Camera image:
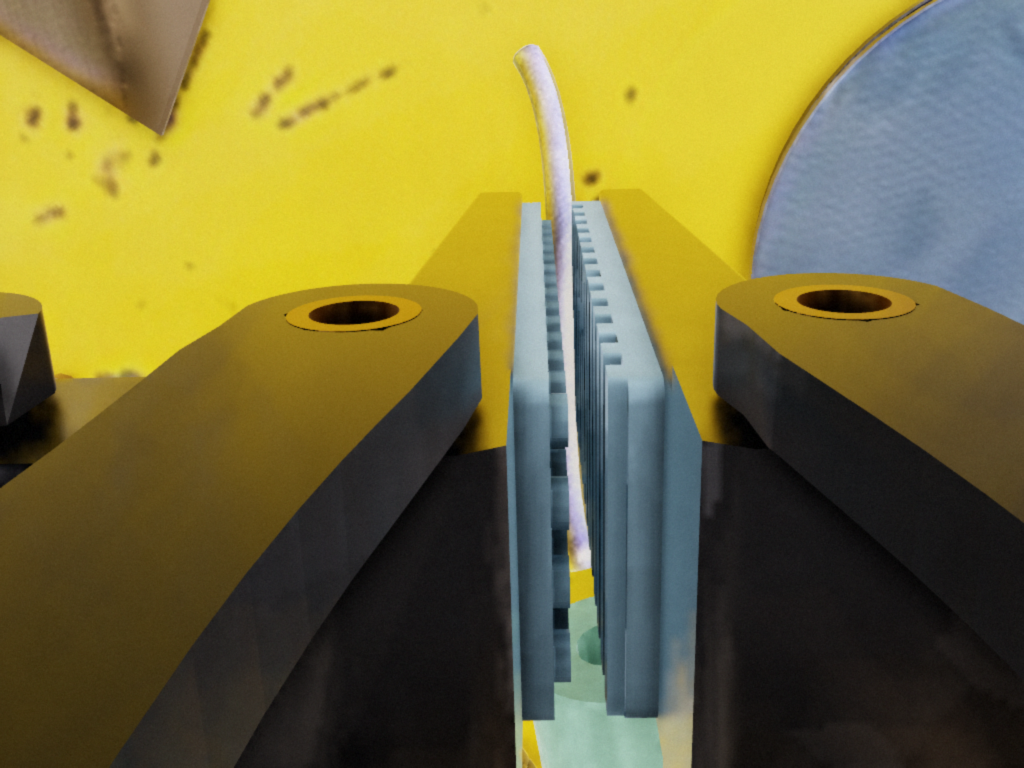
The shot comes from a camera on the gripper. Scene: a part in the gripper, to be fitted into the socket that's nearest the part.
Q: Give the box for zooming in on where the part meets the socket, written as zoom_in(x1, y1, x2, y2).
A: zoom_in(290, 178, 880, 768)
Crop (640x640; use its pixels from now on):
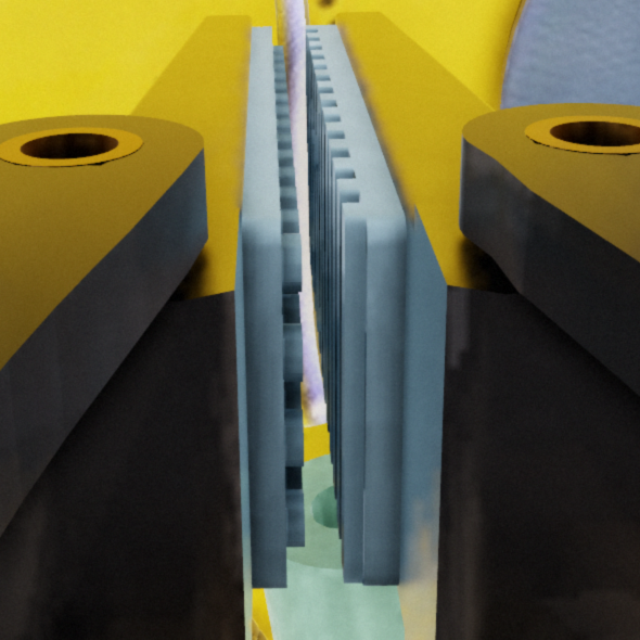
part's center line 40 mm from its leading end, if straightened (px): (250, 19)
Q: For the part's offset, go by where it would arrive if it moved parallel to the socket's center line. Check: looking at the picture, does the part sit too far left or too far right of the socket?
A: Too far left
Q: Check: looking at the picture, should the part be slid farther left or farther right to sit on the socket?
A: Farther right
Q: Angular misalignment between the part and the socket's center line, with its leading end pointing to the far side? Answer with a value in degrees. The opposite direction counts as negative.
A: -26
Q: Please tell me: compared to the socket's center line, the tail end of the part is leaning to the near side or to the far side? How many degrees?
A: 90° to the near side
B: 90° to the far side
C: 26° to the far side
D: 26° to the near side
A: C
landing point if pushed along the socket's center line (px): (330, 507)
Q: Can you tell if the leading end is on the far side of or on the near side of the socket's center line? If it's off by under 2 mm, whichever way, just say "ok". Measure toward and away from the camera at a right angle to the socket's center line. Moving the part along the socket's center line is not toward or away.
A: ok
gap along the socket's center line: 9.3 mm
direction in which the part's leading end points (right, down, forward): [0.06, 0.99, -0.11]
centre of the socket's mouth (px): (355, 503)
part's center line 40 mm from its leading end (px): (288, 26)
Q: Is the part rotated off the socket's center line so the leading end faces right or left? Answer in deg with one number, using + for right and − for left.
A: -5
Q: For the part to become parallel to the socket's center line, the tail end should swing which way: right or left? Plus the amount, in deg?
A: left, 5°
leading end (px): (317, 426)
